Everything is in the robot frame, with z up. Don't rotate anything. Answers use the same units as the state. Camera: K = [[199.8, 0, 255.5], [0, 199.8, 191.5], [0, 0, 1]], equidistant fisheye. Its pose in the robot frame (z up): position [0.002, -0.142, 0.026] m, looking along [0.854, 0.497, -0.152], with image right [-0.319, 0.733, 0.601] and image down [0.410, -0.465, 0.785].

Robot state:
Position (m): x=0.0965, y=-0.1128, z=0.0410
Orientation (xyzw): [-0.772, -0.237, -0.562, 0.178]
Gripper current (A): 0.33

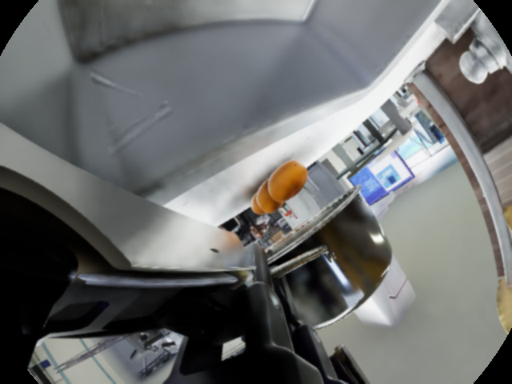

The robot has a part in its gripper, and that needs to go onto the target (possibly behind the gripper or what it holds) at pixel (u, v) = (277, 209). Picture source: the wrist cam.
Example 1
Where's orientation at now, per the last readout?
[-0.772, -0.237, -0.562, 0.178]
